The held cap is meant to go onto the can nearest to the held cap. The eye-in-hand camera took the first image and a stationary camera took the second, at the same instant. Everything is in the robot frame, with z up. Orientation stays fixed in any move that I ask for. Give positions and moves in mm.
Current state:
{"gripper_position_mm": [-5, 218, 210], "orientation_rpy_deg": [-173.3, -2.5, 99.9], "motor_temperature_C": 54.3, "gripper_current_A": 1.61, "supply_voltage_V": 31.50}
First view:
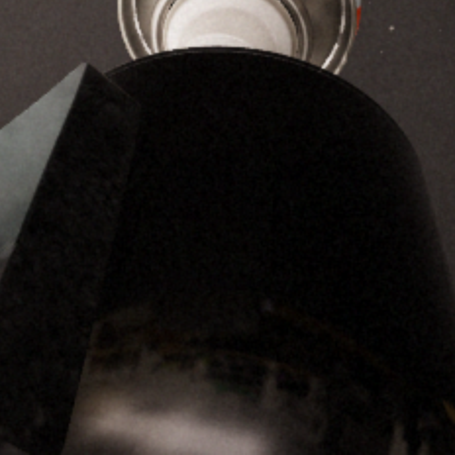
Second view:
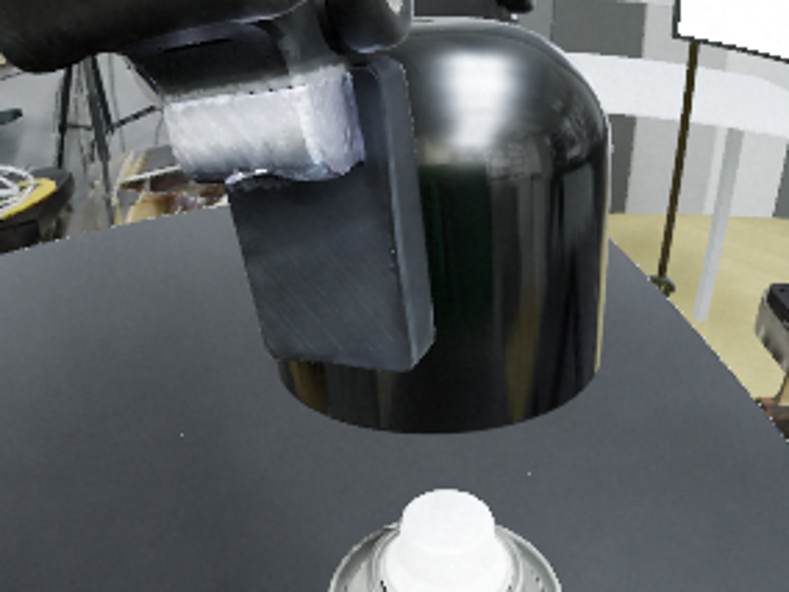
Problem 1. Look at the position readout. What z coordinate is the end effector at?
210

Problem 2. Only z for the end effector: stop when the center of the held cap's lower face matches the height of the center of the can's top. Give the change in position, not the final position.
[0, 0, -35]

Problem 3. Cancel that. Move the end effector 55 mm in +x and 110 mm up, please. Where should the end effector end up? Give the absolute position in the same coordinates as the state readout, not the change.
[50, 218, 320]
